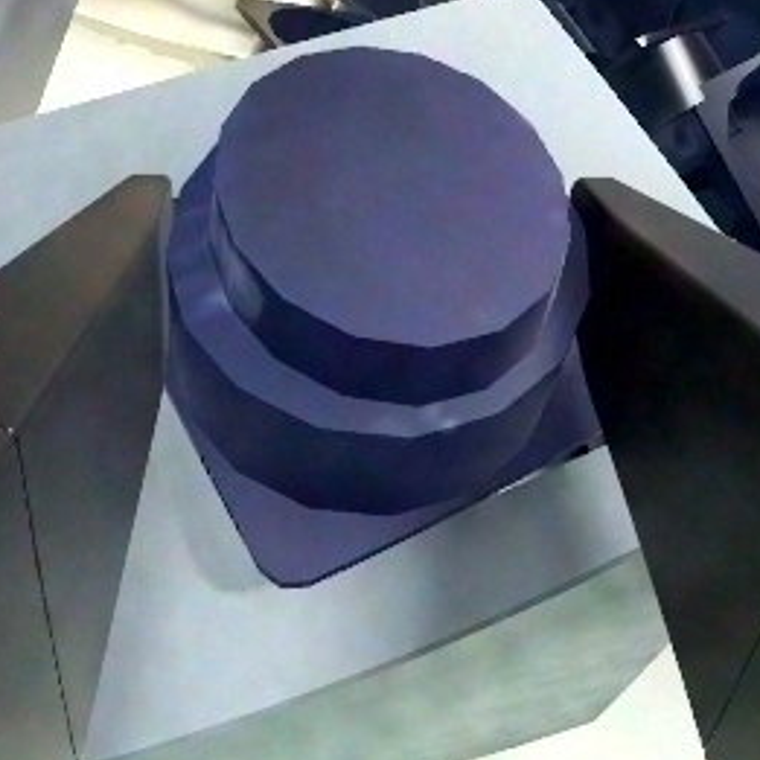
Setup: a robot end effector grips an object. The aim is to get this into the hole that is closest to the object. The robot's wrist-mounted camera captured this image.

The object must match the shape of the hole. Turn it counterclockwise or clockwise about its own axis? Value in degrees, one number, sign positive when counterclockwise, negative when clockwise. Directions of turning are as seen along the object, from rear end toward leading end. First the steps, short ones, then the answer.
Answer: Across its leading end, its midline runs from [182, 425] to [524, 271]
Matched to the hole, that would run from [175, 409] to [533, 284]
So it's rolled about 5° counterclockwise
Answer: -5

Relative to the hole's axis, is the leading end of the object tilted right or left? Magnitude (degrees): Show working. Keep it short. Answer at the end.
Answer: Leading end at [364, 346]
20 mm back along its center line: [382, 240]
If it were straight, that would be at [379, 242]
The difference has a component of 2.2 px right
At about 10.65 px/mm, that's 2.2 / 10.65 = 0.2 mm
Its rear end leans asin(0.2 / 20) = 1° that way, so its leading end points left
Answer: 1° left

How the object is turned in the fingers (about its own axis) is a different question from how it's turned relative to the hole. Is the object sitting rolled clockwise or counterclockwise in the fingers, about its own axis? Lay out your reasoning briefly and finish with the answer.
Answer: Across its leading end, its midline runs from [182, 425] to [524, 271]
Square in the fingers, that would run from [165, 344] to [556, 343]
So it's rolled about 27° counterclockwise
Answer: Counterclockwise

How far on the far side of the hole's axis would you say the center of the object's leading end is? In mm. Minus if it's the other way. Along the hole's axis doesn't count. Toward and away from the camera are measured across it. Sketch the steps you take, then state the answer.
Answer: Leading end at [364, 346], hole at [341, 330]
Gap along the axis ≈ 0.9 mm
Pushed straight in, it lands at [363, 350]
Its miss has a component of 17.3 px towards the camera
Scale that way ≈ 7.83 px/mm
Offset = 17.3 / 7.83 = 2.2 mm
Answer: -2.2

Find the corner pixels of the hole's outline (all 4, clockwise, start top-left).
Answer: [72, 227], [437, 117], [636, 430], [207, 604]

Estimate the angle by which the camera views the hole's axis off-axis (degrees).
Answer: 31
